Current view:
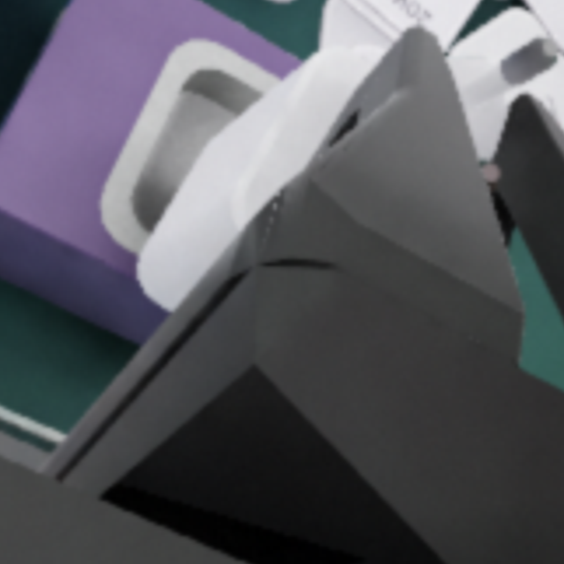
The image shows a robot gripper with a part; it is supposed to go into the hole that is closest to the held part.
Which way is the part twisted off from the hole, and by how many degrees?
Clockwise, 6°

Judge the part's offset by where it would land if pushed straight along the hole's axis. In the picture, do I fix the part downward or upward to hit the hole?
Fix it upward in the picture.

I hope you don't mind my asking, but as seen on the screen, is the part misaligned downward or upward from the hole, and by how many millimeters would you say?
Downward, 18 mm

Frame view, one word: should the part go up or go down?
up

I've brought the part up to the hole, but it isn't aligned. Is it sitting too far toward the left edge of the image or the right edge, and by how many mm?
The left edge, 4 mm

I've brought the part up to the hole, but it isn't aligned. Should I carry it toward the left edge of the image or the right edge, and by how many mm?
The right edge, 4 mm

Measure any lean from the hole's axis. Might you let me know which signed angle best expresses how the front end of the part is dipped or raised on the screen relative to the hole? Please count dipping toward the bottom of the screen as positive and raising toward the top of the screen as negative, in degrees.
-2°

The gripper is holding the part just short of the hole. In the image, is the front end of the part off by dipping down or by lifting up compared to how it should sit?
up
